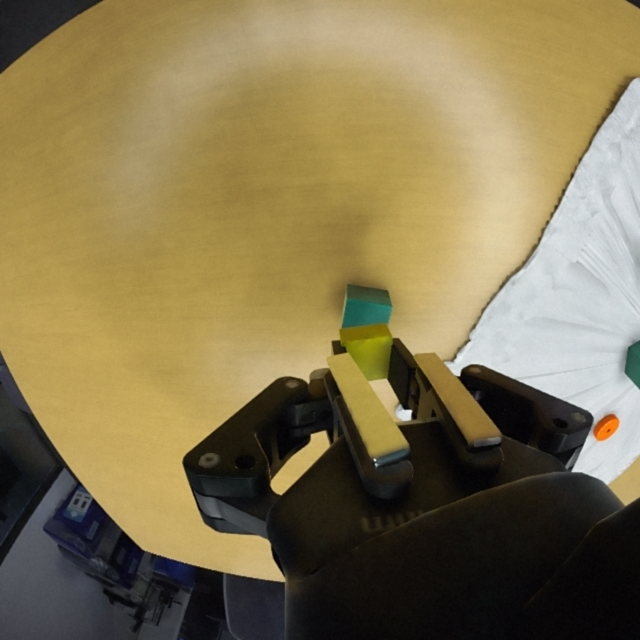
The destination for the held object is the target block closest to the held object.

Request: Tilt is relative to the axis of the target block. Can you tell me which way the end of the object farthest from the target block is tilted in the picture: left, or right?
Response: Right

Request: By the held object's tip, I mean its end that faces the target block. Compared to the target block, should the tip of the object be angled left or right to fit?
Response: Right.

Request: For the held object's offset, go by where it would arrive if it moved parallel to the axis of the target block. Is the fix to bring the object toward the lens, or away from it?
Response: Away from the lens, 1 mm.

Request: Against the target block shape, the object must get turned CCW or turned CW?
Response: CW

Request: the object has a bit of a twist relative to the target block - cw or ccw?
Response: ccw

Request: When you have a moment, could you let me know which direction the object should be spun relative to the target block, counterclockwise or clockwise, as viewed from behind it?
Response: Clockwise

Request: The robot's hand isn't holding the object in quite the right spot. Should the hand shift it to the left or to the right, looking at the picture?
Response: It should shift it to the right.

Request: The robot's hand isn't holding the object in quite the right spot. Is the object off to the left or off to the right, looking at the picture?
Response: It's off to the left.

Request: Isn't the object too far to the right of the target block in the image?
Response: No
